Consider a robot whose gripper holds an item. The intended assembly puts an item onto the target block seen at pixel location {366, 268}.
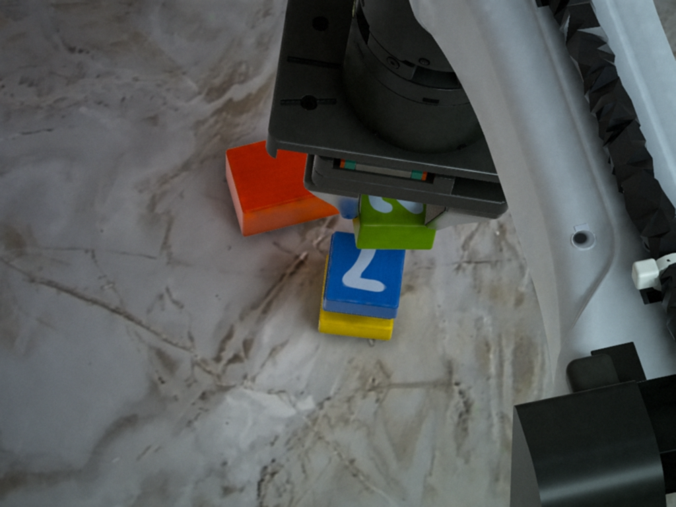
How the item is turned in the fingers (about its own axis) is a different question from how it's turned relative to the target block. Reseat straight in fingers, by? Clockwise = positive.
+11°
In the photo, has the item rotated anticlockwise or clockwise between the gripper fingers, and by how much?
It has rotated 11° anticlockwise between the fingers.
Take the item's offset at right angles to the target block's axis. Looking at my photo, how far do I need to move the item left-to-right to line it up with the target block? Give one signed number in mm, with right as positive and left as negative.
-6 mm
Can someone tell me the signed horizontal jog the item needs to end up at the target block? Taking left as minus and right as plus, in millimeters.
-6 mm
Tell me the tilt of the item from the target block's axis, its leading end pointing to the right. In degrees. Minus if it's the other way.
-2
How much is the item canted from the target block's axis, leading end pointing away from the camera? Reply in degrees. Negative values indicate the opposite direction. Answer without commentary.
-23
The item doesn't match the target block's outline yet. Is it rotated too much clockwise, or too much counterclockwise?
It's rotated too much counterclockwise.
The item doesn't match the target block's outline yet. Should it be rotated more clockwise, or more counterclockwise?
It should be rotated more clockwise.
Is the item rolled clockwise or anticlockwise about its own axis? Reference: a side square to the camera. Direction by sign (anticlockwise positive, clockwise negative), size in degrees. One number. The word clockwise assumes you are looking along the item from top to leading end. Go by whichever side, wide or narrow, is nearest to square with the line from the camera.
15
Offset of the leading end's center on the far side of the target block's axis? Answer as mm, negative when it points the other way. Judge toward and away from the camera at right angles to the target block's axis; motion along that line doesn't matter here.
11
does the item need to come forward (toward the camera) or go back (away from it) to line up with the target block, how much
forward, 11 mm
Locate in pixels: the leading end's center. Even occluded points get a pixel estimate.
x=390, y=222
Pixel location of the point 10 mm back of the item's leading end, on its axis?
x=393, y=203
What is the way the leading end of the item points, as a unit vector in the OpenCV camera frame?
[-0.12, 0.66, 0.74]
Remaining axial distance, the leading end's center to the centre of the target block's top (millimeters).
24 mm
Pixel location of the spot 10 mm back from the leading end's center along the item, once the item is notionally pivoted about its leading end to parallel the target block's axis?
x=391, y=212
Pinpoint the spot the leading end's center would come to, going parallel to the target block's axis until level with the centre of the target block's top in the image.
x=386, y=243
